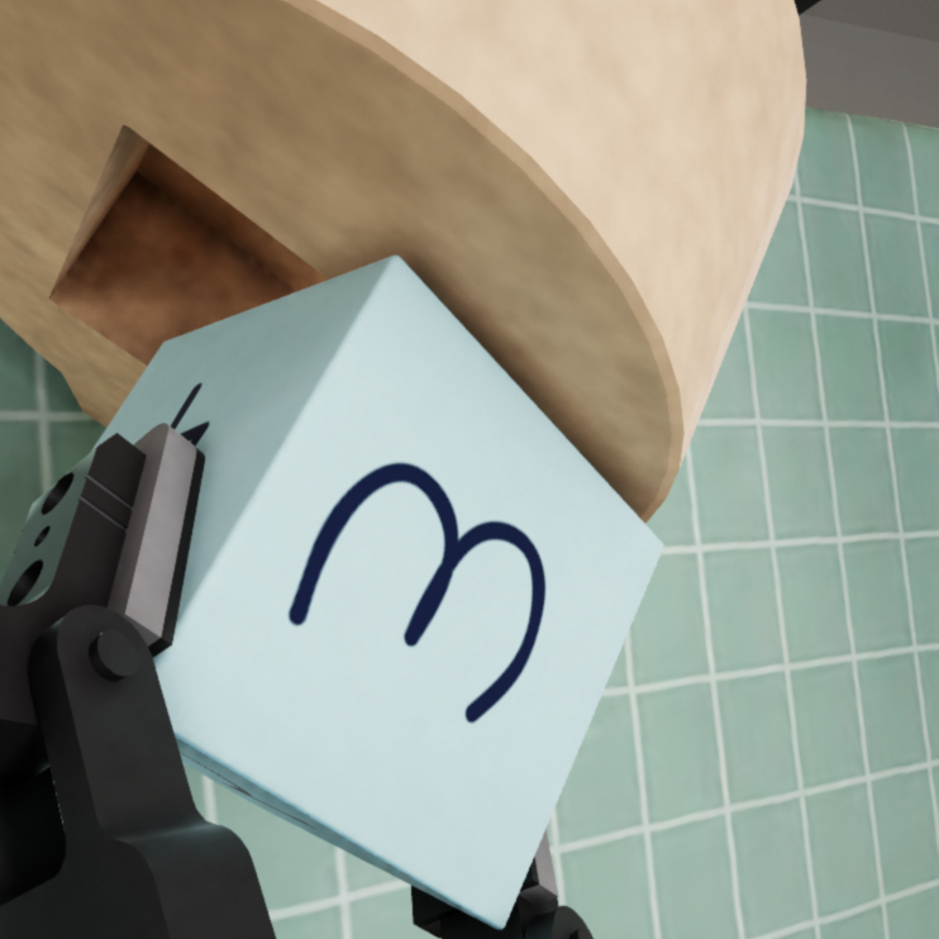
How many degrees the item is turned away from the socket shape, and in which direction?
12° clockwise
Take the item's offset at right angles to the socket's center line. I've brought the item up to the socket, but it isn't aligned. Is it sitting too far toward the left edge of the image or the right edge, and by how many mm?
The right edge, 31.6 mm
